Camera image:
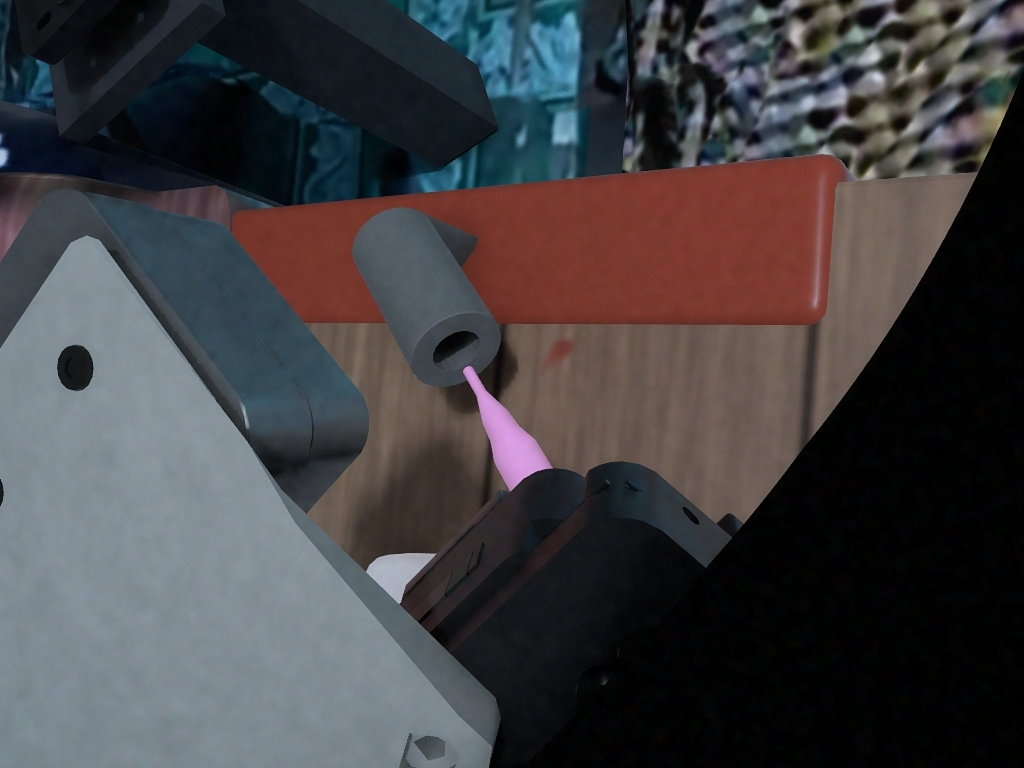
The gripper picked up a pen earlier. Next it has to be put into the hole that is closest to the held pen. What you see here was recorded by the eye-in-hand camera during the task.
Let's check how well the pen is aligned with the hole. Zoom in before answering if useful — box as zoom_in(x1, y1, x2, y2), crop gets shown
zoom_in(350, 290, 570, 510)
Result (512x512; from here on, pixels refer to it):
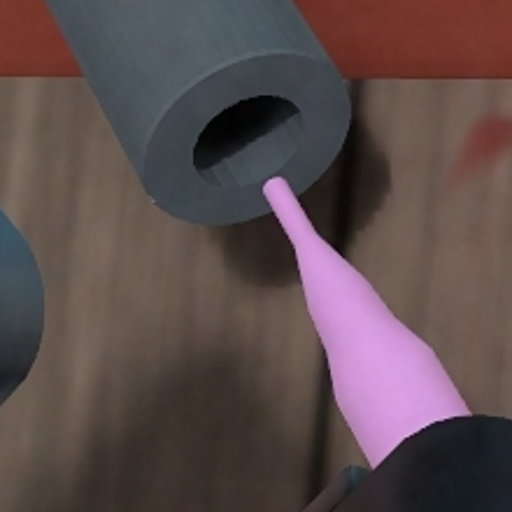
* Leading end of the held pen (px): x=274, y=186
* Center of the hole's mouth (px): x=249, y=142
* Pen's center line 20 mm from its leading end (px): x=346, y=311
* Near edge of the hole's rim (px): x=228, y=106
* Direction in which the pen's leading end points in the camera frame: [-0.41, -0.66, 0.63]
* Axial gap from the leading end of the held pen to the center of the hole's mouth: 2 mm
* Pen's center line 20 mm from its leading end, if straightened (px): x=348, y=311
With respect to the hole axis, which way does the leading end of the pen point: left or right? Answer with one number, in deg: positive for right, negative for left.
0
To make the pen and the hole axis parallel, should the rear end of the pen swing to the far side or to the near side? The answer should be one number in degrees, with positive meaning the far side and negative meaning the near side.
1
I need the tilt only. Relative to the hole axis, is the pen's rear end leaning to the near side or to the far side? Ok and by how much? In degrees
1° to the near side
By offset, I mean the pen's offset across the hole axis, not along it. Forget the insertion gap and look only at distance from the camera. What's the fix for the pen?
Move it toward the camera.
